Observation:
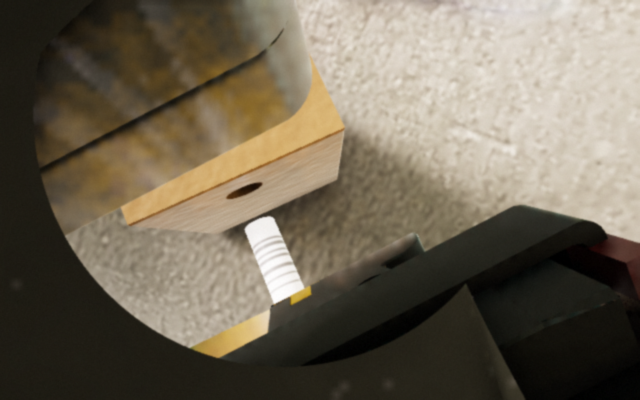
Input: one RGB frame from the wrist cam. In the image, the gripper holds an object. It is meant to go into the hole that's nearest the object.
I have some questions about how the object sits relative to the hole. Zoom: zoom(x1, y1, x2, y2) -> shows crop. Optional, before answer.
zoom(190, 130, 380, 320)
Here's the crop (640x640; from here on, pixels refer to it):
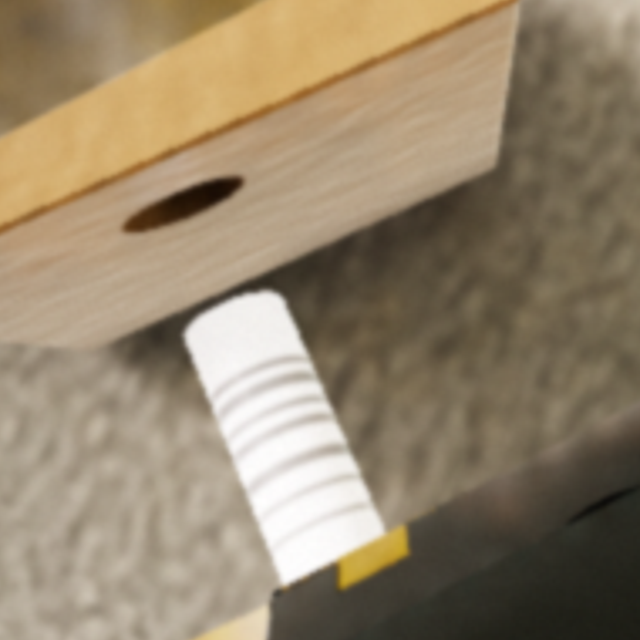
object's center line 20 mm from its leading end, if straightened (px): [312, 497]
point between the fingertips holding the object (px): [365, 623]

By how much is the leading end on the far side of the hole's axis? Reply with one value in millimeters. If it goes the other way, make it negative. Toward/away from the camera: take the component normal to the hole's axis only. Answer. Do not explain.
1
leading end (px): [234, 319]

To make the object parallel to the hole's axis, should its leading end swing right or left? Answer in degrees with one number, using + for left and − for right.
1
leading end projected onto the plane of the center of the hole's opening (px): [185, 206]
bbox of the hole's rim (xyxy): [121, 175, 245, 233]
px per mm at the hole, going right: 9.7
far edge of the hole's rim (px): [189, 217]

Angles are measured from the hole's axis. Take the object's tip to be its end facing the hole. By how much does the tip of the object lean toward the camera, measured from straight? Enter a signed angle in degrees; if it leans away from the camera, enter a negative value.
-14°

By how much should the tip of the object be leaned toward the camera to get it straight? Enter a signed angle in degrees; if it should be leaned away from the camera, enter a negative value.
14°
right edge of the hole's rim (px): [245, 179]
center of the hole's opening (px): [184, 205]
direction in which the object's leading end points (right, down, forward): [-0.42, -0.84, 0.35]
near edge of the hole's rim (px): [178, 191]
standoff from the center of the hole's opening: 13 mm
